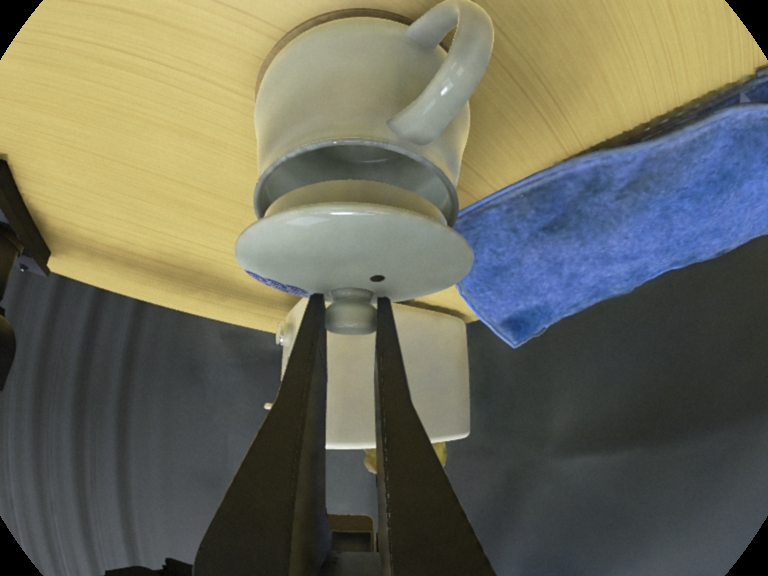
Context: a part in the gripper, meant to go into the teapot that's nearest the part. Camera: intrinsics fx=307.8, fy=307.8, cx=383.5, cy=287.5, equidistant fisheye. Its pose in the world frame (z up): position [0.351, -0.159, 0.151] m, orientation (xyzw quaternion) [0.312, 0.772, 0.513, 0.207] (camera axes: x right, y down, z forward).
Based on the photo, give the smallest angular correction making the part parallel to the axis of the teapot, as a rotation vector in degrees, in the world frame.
[4, -4, 0]
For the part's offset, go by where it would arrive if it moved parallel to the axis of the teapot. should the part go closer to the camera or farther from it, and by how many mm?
farther from the camera, 3 mm
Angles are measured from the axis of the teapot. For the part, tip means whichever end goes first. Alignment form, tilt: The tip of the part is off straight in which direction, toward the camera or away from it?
The tip is off straight by 5° toward the camera.
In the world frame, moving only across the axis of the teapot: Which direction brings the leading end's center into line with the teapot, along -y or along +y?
+y
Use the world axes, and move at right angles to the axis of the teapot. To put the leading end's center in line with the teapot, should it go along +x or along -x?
+x
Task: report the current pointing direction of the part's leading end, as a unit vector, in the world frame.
[-0.07, -0.06, -1.00]
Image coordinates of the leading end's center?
(355, 232)
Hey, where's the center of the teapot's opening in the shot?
(355, 219)
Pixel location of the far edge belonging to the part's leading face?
(353, 265)
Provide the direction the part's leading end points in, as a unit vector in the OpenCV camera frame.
[0.01, -0.95, 0.30]
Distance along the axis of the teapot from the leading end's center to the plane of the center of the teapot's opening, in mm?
7 mm
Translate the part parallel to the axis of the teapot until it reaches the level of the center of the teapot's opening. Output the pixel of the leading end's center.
(356, 213)
